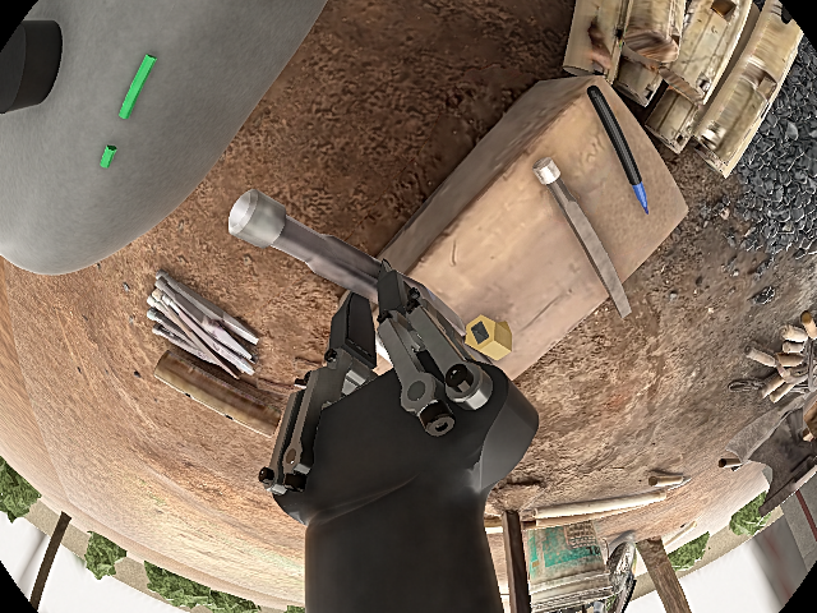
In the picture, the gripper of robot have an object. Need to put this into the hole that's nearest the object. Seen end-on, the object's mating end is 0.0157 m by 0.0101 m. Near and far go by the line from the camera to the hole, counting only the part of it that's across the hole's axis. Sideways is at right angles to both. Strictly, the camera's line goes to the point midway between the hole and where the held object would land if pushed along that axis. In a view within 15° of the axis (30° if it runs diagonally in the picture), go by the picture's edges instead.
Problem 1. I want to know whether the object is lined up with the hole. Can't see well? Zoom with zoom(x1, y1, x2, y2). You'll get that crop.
zoom(390, 280, 520, 410)
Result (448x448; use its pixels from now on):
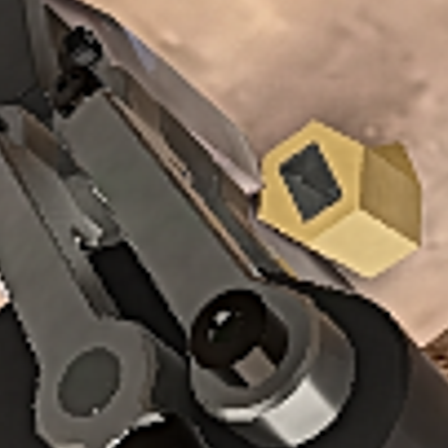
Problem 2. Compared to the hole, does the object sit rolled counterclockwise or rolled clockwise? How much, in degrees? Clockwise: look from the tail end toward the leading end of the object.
Clockwise, 9°
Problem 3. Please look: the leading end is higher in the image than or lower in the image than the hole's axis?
Lower
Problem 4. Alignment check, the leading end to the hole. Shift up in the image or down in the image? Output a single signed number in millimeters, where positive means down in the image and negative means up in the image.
-4.8
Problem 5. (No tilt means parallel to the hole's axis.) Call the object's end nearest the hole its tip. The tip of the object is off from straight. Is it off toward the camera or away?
away
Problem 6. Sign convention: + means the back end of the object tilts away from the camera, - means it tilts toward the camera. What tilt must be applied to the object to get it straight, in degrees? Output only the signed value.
+11
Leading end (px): (248, 165)
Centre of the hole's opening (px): (310, 181)
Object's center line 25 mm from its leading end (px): (207, 144)
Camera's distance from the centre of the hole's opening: 30.5 cm
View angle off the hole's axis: 33°
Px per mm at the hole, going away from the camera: 3.2
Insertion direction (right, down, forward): [0.63, 0.35, 0.70]
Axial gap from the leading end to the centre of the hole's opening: 24.8 mm
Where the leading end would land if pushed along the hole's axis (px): (295, 193)
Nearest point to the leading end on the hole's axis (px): (263, 152)
